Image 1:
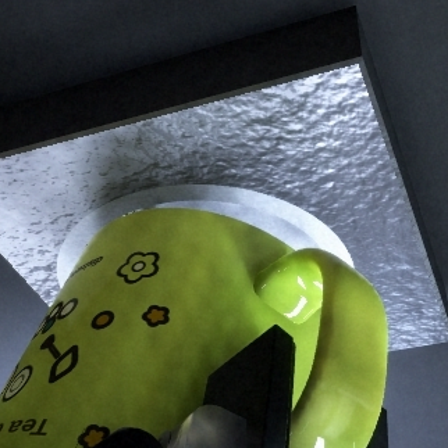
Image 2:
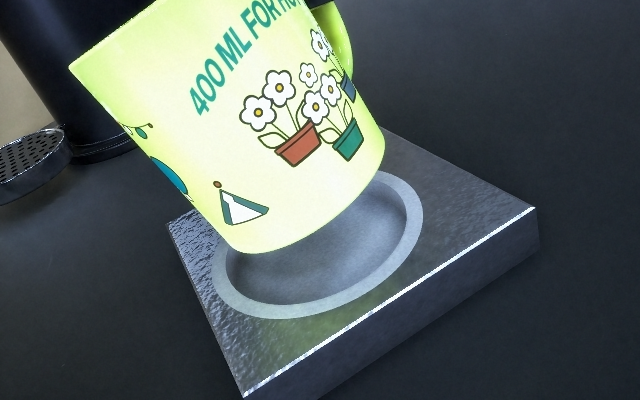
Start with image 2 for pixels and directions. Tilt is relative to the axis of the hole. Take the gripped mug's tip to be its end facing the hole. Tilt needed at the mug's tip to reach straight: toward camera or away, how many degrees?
Away, 6°

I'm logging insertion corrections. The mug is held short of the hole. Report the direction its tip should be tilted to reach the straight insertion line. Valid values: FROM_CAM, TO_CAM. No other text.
FROM_CAM

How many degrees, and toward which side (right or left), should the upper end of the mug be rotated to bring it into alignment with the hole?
13° to the right

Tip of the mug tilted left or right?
Right

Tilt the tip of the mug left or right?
Left

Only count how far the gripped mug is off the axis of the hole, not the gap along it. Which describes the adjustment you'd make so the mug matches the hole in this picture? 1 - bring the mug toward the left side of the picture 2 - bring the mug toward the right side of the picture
1

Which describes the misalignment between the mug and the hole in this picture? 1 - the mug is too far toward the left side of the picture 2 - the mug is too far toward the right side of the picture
2

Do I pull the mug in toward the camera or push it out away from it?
Pull it in toward the camera, 12 mm.
